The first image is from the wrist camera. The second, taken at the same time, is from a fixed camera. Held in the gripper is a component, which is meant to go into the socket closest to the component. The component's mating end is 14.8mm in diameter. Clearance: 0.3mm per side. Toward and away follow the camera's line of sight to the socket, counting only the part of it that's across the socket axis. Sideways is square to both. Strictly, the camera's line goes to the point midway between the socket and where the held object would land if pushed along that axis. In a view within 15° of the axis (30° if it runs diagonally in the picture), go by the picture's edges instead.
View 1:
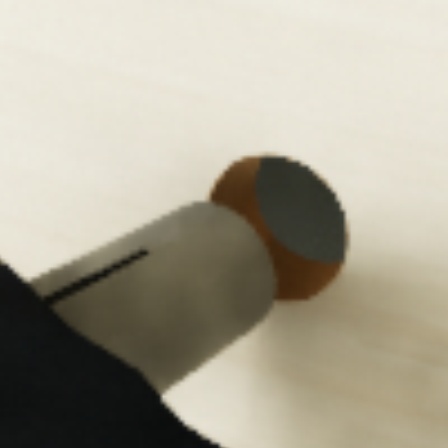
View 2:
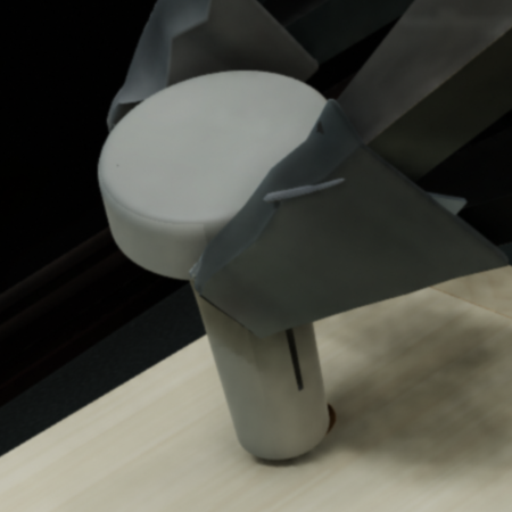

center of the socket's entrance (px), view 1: (275, 229)
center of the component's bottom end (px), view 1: (218, 266)
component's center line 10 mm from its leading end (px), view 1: (155, 305)
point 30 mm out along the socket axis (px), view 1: (122, 338)
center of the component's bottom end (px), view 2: (283, 427)
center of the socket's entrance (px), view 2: (285, 421)
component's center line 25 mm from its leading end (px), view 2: (254, 306)
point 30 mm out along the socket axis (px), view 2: (261, 253)
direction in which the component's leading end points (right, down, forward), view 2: [0.20, 0.69, 0.70]
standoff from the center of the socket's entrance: 3.1 mm
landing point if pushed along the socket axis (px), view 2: (285, 443)
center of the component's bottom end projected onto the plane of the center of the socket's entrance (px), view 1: (232, 257)
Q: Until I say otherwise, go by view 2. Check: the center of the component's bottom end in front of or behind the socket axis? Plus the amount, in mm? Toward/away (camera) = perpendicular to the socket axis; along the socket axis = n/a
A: in front, 6.0 mm
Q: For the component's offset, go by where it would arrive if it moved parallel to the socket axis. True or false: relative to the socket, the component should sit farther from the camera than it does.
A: True
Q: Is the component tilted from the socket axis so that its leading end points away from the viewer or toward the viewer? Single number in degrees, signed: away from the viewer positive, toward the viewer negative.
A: 11.0
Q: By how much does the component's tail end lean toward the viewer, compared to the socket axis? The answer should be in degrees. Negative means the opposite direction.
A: 11.0
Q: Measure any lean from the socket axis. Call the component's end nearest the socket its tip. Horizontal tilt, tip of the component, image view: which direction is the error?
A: Right
